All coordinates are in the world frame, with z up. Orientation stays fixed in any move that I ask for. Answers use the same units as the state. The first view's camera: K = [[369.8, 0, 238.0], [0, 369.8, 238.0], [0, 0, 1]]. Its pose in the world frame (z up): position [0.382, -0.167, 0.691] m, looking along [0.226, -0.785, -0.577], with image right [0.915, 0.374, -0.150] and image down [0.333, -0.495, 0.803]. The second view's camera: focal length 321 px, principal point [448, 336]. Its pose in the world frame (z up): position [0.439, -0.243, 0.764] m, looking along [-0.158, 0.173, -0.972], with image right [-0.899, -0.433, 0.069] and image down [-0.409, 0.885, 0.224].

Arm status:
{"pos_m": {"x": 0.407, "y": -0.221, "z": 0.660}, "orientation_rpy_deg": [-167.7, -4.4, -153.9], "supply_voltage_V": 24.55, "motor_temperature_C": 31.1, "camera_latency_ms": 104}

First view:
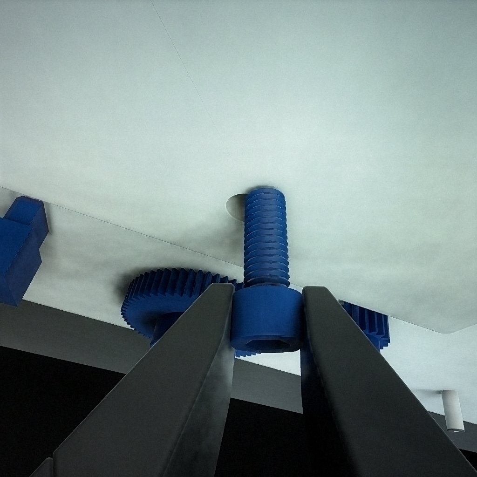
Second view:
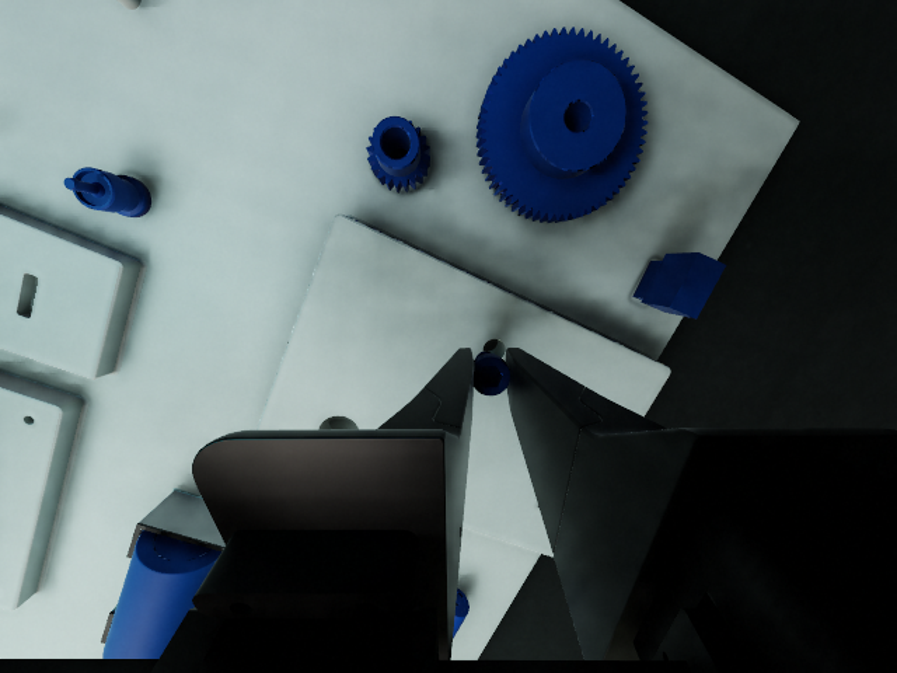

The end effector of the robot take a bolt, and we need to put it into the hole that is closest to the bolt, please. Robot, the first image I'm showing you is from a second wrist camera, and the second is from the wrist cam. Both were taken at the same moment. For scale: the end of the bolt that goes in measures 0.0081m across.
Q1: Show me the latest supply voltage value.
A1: 24.55 V
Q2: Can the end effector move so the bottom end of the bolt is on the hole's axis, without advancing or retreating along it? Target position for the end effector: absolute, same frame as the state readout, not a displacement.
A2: {"x": 0.405, "y": -0.227, "z": 0.660}
